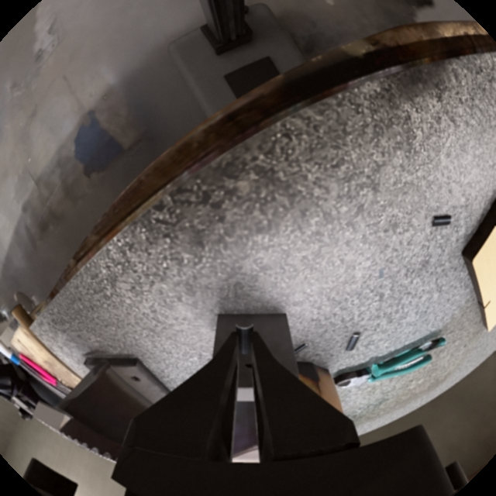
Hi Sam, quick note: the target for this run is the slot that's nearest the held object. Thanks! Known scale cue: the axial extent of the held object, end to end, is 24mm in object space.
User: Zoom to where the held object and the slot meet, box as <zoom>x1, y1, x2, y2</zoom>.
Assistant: <zoom>190, 300, 290, 400</zoom>
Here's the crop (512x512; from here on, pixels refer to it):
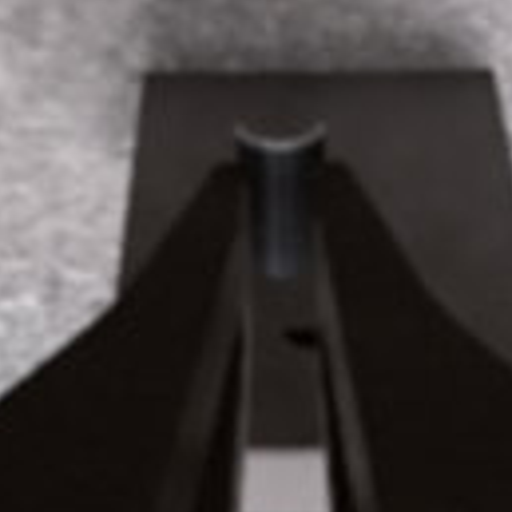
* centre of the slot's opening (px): (317, 339)
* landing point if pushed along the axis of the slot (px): (284, 355)
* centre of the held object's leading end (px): (284, 268)
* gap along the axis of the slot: 18 mm
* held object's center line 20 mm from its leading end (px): (280, 159)
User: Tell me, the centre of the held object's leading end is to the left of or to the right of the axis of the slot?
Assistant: left
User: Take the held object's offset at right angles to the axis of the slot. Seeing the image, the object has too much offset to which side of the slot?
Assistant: The left
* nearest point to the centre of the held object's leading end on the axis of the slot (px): (320, 251)
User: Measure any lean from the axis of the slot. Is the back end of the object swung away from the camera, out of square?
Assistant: No
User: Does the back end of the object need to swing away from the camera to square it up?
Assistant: Yes
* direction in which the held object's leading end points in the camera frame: [0.01, 0.86, 0.51]
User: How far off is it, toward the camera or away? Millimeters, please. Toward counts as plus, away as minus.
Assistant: +2 mm
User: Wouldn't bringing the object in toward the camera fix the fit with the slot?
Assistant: No
